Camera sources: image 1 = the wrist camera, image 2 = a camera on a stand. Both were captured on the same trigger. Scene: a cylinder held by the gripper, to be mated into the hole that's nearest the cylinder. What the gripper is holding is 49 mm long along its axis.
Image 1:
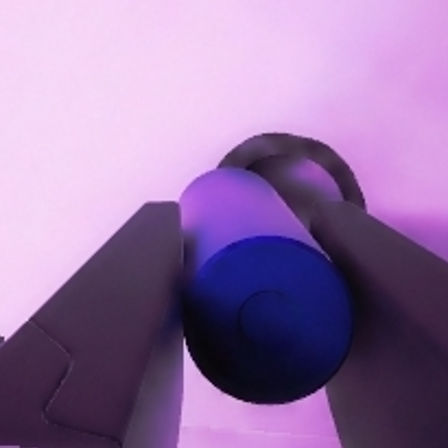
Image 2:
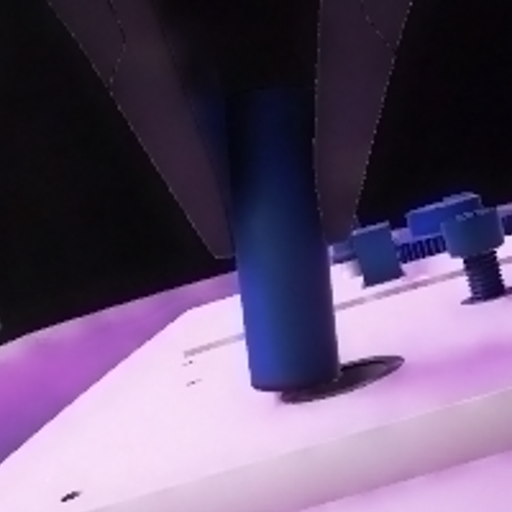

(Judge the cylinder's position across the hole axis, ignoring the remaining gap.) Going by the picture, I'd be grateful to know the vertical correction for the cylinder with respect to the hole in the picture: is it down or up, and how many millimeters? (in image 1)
Up, 1 mm
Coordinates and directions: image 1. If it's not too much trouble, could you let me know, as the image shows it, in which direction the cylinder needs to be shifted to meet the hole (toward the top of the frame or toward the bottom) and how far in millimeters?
Toward the top of the frame, 1 mm
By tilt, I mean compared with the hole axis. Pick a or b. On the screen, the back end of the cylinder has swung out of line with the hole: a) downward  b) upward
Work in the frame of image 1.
b
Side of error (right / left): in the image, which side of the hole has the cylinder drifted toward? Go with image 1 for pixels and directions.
Left
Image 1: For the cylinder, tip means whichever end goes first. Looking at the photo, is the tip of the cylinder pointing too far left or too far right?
It's pointing too far left.
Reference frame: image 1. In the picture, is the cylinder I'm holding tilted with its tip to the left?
Yes
